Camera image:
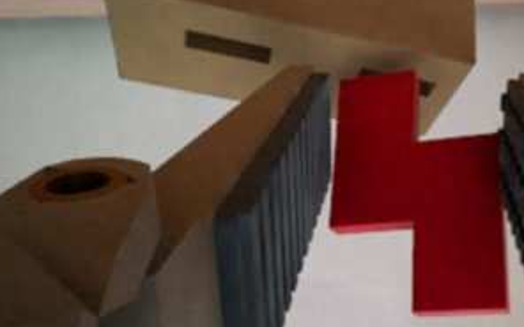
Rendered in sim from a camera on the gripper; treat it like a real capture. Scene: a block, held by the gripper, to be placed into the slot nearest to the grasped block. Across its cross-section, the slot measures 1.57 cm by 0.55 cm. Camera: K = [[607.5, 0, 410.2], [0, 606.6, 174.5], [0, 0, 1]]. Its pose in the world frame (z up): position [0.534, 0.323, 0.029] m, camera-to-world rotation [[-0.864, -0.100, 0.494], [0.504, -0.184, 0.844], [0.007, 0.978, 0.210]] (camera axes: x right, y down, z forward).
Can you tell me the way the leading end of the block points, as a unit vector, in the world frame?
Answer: [0.28, 0.52, -0.81]
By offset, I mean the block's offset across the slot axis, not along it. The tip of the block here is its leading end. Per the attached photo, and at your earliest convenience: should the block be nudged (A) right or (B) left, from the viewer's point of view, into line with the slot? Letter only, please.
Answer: A
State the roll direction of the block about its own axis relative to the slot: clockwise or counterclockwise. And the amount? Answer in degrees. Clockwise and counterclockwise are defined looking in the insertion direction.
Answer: counterclockwise, 33 deg
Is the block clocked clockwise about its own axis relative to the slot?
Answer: no
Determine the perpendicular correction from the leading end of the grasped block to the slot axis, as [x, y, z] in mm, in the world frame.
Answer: [-0.1, 5.5, 3.8]
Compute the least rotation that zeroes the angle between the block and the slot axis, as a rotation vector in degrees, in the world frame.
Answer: [2, 0, 0]
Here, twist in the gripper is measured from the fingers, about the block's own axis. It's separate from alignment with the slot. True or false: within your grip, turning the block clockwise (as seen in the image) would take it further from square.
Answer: False
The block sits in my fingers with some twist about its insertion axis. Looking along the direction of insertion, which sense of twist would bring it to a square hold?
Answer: Clockwise
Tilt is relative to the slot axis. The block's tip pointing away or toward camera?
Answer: toward
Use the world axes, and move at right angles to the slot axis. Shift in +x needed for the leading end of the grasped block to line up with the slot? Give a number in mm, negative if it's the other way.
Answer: -0.1
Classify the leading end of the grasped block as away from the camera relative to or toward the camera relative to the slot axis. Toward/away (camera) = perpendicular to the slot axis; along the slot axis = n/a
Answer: toward
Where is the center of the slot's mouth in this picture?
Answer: [396, 82]
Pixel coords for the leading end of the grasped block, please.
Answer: [379, 80]
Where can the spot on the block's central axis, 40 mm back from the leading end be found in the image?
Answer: [370, 287]
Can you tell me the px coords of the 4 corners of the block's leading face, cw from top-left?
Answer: [339, 79], [414, 68], [420, 81], [347, 91]
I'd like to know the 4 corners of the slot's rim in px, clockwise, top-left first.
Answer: [361, 67], [437, 83], [428, 97], [355, 82]
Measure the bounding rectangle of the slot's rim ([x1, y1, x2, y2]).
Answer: [355, 67, 437, 97]
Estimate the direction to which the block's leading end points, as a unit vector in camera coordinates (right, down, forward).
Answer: [0.02, -0.91, 0.41]
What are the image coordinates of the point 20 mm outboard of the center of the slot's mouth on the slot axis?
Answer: [391, 171]
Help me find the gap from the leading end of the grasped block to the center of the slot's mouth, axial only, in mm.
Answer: 3.7 mm
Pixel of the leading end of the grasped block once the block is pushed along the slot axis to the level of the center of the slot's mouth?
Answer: [380, 64]
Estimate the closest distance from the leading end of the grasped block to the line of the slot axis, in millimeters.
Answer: 6.7 mm
